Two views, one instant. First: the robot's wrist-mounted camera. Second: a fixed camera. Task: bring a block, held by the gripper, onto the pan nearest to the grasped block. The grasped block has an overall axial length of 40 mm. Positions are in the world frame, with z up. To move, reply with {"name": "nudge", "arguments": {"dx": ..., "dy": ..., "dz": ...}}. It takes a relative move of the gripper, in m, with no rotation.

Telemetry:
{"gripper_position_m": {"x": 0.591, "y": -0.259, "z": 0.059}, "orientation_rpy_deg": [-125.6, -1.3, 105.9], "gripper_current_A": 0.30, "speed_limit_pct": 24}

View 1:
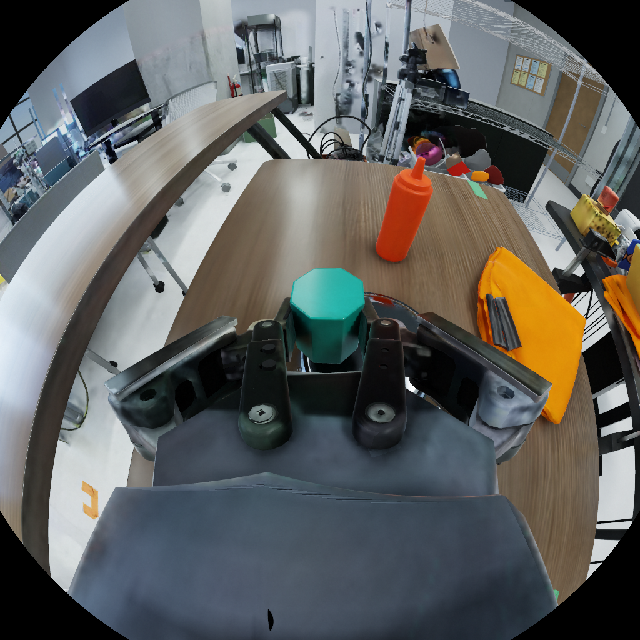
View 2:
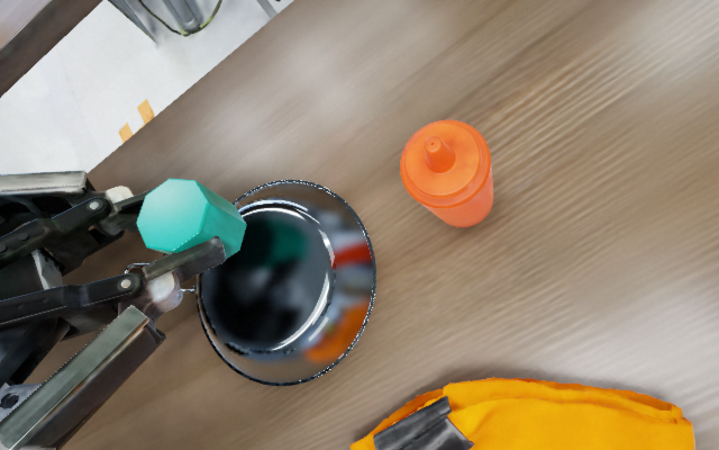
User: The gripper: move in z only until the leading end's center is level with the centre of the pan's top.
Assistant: {"name": "nudge", "arguments": {"dx": 0.000, "dy": 0.000, "dz": -0.019}}
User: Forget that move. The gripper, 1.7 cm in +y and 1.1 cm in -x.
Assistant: {"name": "nudge", "arguments": {"dx": -0.011, "dy": 0.017, "dz": 0.000}}
